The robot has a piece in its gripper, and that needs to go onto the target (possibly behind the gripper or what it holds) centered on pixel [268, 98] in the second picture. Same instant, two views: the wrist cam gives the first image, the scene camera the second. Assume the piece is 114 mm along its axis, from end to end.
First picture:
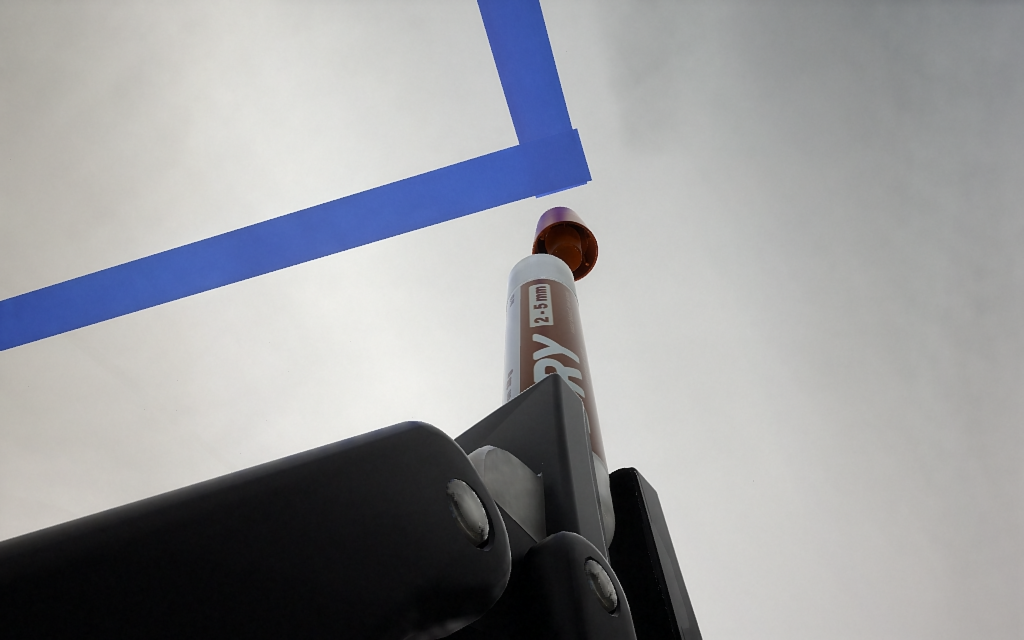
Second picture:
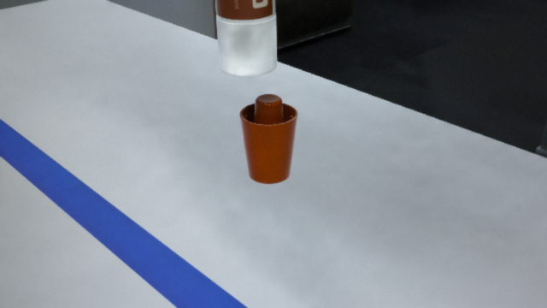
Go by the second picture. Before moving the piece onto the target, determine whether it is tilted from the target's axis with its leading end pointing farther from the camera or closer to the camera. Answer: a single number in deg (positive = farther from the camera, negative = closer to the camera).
1
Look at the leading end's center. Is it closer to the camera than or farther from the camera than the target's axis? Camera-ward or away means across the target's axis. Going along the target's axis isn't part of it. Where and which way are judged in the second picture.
Closer
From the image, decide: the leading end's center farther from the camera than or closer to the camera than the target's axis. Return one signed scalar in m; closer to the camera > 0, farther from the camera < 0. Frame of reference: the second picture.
0.0054
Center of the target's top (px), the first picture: [566, 259]
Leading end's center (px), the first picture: [540, 284]
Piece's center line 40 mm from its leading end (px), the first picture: [545, 357]
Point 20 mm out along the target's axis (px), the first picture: [573, 286]
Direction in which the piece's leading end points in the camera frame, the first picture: [0.01, -0.44, 0.90]
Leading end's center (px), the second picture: [248, 66]
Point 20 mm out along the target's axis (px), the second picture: [267, 39]
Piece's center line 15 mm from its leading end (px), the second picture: [246, 18]
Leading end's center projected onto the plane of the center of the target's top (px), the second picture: [249, 105]
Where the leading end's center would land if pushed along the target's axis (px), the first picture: [538, 266]
